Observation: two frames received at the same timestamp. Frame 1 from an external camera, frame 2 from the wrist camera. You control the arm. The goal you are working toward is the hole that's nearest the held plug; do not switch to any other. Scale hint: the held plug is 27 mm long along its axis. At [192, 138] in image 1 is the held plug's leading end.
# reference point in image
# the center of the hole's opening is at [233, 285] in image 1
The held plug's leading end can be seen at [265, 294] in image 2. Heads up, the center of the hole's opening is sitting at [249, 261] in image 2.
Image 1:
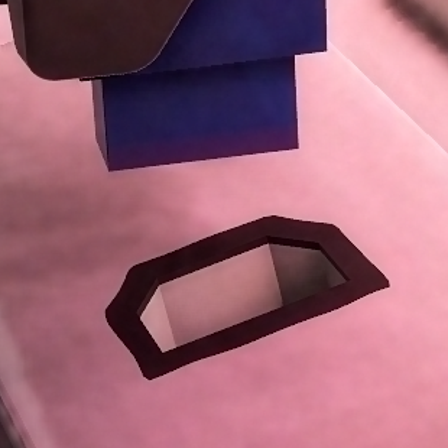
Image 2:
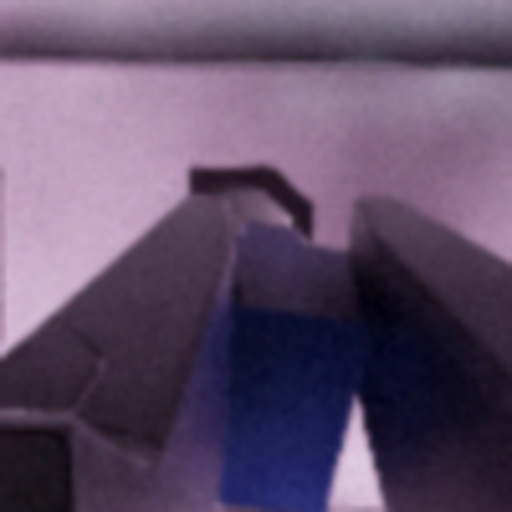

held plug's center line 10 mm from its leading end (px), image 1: [187, 39]
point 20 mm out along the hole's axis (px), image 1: [189, 111]
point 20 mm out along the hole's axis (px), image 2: [251, 301]
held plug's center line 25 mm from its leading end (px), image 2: [282, 408]
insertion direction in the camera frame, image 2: [0.03, 0.01, 1.00]
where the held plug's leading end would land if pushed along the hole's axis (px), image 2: [262, 262]
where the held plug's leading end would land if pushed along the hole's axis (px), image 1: [227, 275]
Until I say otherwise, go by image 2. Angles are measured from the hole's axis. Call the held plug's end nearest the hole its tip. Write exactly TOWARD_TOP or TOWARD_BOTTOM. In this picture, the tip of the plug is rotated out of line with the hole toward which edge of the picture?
TOWARD_TOP
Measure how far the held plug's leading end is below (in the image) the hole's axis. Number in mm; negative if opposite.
0
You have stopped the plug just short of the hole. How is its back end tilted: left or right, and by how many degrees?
Right, 2°
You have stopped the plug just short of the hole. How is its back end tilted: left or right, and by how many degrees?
Right, 2°
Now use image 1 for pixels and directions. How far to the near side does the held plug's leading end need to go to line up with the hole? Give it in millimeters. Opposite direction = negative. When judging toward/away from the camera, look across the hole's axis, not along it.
2
